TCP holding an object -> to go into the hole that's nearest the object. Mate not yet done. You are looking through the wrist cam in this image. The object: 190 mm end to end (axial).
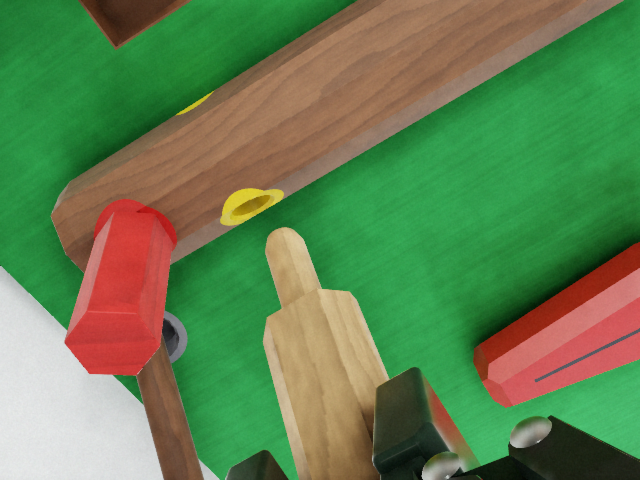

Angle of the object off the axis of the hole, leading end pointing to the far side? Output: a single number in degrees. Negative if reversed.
31

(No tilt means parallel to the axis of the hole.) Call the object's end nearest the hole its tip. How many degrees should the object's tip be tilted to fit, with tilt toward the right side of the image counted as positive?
-5°
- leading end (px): (281, 238)
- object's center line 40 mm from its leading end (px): (337, 403)
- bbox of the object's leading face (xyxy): [264, 224, 298, 251]
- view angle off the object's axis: 44°
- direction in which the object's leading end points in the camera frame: [-0.26, -0.66, 0.71]
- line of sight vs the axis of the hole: 71°
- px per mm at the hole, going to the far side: 1.6
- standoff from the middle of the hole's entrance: 8.6 mm
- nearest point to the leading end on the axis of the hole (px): (269, 244)
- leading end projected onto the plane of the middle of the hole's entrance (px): (263, 201)
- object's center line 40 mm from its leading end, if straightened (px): (372, 425)
